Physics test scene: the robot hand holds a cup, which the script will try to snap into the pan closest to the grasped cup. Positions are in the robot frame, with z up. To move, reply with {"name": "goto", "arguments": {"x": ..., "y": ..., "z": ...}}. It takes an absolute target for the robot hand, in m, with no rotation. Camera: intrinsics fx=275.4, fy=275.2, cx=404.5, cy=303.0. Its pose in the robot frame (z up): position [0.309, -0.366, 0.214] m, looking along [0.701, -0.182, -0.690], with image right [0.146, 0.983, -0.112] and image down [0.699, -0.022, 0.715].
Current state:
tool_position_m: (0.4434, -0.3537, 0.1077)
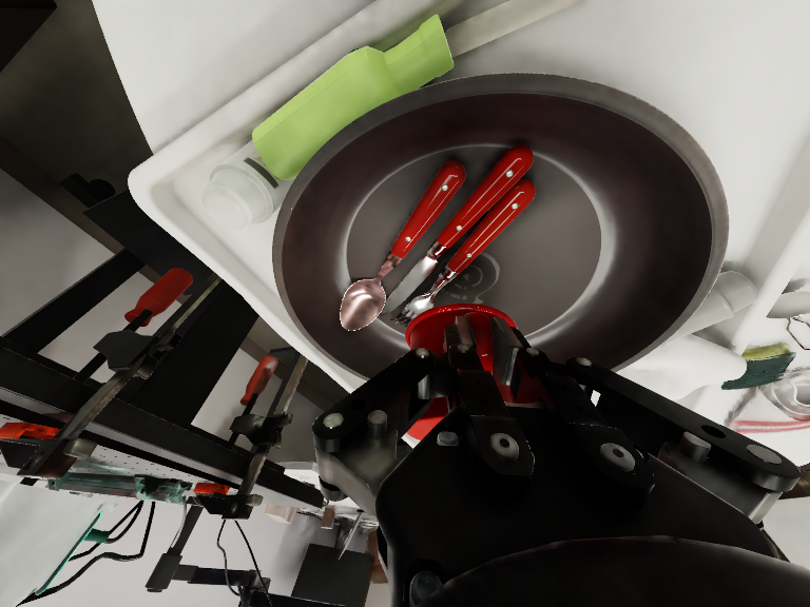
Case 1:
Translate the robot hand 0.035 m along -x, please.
{"name": "goto", "arguments": {"x": 0.4084, "y": -0.3537, "z": 0.1077}}
